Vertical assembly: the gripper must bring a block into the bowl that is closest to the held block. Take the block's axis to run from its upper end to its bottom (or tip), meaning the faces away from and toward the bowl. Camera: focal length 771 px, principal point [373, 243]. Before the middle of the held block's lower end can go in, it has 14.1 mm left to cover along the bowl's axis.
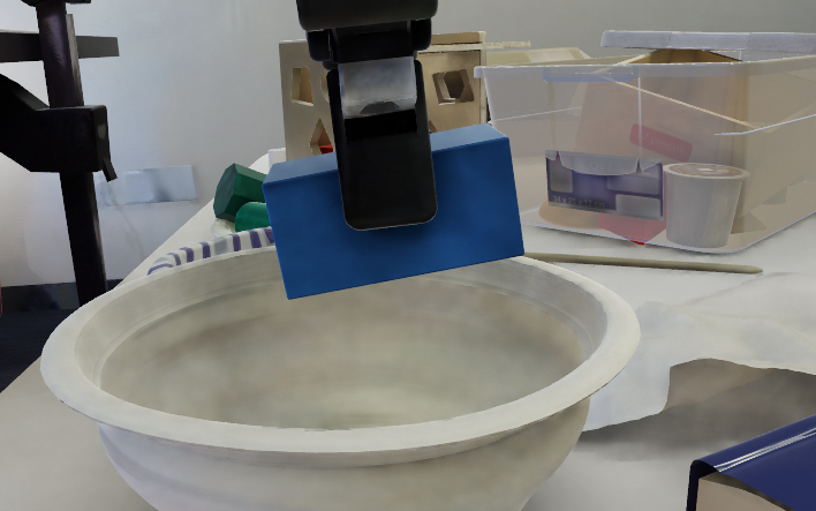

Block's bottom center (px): [401, 261]
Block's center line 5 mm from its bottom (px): [398, 243]
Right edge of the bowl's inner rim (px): [596, 297]
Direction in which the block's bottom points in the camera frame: [0.18, 0.95, 0.27]
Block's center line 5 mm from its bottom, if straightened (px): [401, 243]
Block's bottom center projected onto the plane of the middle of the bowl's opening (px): [403, 311]
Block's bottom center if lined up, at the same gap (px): [340, 259]
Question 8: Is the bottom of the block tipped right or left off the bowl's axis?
Right
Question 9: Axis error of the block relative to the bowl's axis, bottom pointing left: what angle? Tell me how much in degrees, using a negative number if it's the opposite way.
-8
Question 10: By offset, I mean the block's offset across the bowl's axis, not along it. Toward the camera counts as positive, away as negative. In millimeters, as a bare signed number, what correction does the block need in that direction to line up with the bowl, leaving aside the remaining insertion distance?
-5
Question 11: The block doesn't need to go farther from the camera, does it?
Yes, it does.
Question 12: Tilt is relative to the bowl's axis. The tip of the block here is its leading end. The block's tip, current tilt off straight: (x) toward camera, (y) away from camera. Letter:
y
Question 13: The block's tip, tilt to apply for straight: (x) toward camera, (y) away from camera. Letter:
x
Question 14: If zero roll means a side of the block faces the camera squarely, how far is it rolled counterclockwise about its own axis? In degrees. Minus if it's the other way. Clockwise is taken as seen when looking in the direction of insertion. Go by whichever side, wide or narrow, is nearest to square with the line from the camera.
1
